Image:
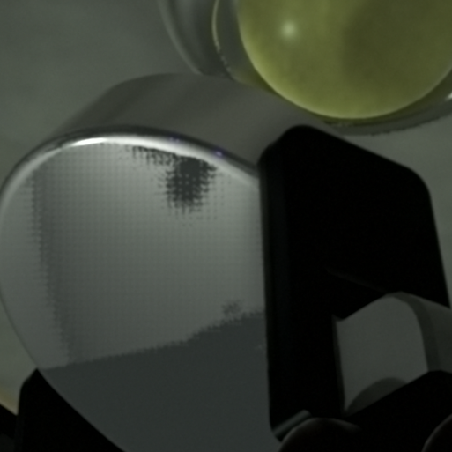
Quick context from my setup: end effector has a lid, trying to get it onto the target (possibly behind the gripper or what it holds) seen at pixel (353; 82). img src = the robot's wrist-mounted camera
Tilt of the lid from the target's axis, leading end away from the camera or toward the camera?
away
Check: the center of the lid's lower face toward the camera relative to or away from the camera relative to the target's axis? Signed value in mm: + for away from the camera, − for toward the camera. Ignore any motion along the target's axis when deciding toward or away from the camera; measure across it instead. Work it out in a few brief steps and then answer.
Leading end at [228, 270], target at [353, 82]
Gap along the axis ≈ 41.5 mm
Pushed straight on, it lands at [247, 66]
Its miss has a component of 11.7 px toward the camera
Scale that way ≈ 4.13 px/mm
Offset = 11.7 / 4.13 = 2.8 mm
=> -2.8
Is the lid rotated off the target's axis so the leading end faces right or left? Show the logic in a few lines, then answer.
Leading end at [228, 270]
10 mm back along its center line: [196, 312]
If it were straight, that would be at [223, 330]
The difference has a component of 26.4 px left
At about 7.22 px/mm, that's 26.4 / 7.22 = 3.7 mm
Its rear end leans asin(3.7 / 10) = 22° that way, so its leading end points right
=> right
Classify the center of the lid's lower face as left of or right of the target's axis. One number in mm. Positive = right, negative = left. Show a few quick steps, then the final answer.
Leading end at [228, 270], target at [353, 82]
Gap along the axis ≈ 41.5 mm
Pushed straight on, it lands at [247, 66]
Its miss has a component of 106.1 px left
Scale that way ≈ 5.88 px/mm
Offset = 106.1 / 5.88 = 18.0 mm
=> -18.0
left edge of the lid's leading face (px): [46, 213]
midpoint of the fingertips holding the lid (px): [194, 254]
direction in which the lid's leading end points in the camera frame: [0.44, -0.51, 0.74]
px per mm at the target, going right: 5.9
